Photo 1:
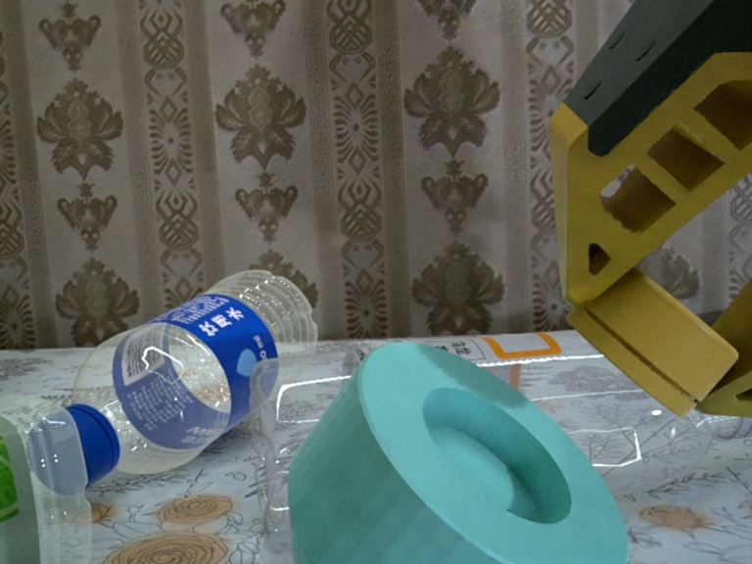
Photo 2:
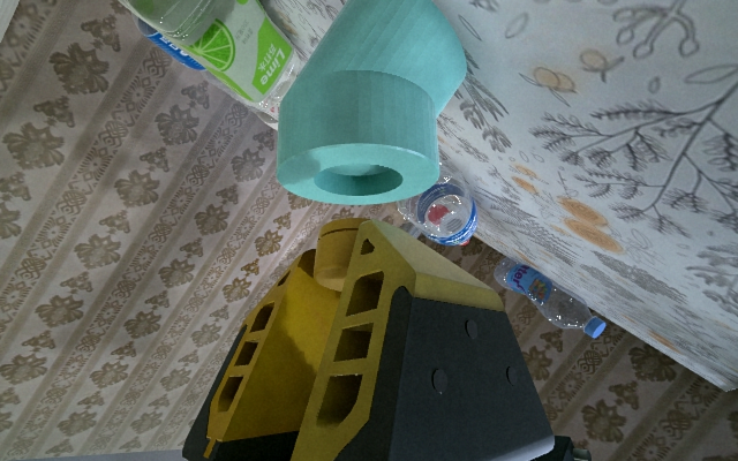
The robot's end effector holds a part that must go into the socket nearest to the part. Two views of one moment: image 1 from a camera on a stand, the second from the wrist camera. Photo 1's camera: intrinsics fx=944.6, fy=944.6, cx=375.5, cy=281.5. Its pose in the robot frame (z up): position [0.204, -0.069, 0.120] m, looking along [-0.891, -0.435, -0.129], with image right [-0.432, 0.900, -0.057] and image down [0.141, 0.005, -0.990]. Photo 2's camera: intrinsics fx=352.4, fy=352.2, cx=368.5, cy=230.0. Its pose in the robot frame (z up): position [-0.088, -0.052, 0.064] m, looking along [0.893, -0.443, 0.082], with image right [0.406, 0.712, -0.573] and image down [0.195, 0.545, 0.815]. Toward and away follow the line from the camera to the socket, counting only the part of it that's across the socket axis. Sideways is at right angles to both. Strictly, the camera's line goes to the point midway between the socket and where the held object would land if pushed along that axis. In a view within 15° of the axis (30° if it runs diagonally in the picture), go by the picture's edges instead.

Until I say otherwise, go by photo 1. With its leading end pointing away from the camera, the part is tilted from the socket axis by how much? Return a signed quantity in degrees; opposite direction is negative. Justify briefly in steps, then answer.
If it were straight, the part would be seen about 73° from end-on
It's seen about 86° from end-on
Its back end leans 86 - 73 = 13° farther from the camera, so its leading end points closer to the camera
Final answer: -13
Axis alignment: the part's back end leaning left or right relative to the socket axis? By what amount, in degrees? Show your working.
Leading end at (623, 366)
10 mm back along its center line: (657, 328)
If it were straight, that would be at (656, 329)
The difference has a component of 0.8 px right
At about 5.32 px/mm, that's 0.8 / 5.32 = 0.2 mm
Its back end leans asin(0.2 / 10) = 1° that way, so its leading end points left
Final answer: right, 1°
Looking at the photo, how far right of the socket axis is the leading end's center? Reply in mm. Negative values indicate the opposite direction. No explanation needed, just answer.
7.5
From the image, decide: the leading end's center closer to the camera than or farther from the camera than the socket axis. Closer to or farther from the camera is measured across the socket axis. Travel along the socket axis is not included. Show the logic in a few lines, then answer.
Photo 1: leading end at (623, 366), socket at (497, 451)
Photo 2: leading end at (362, 237), socket at (358, 181)
Let g be the gap along the axis, d the offset away from photo 1's camera, and s the offset to the right in photo 1
s ≈ 7.5 mm
In photo 1 it looks 28.9 mm out along the axis: 0.9 g + 0.44 d - 0.01 s = 28.9
In photo 2 it looks 19.0 mm out along the axis: 0.94 g - 0.32 d - 0.16 s = 19.0
Solving: g = 25.9 mm, d = 12.9 mm
Final answer: farther
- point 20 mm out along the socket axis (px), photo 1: (559, 379)
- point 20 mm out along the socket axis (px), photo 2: (359, 230)
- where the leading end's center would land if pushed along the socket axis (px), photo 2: (361, 167)
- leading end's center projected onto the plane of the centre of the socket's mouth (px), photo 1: (543, 456)
